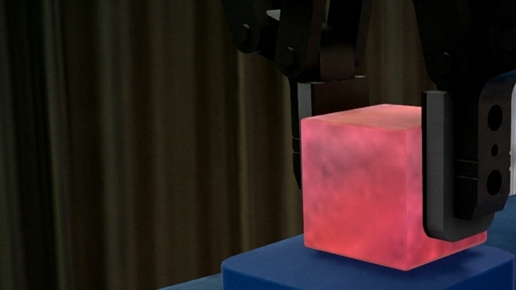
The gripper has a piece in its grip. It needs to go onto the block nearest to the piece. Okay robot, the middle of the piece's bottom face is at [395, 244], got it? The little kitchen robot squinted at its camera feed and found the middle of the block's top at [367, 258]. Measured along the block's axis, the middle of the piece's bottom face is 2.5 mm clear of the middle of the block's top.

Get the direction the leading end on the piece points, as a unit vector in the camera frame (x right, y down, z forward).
[0.04, 0.98, 0.17]
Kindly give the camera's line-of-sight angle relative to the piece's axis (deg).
74
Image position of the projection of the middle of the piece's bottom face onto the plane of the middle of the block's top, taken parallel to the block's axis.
[395, 253]
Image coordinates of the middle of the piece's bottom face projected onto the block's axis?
[367, 249]
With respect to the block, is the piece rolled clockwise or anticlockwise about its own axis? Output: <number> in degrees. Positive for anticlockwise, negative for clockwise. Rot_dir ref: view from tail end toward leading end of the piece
-2
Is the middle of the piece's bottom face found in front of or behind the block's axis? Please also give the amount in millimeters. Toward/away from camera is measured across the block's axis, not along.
5 mm behind
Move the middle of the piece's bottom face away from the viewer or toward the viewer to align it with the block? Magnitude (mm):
5 mm toward
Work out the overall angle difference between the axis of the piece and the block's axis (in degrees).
1
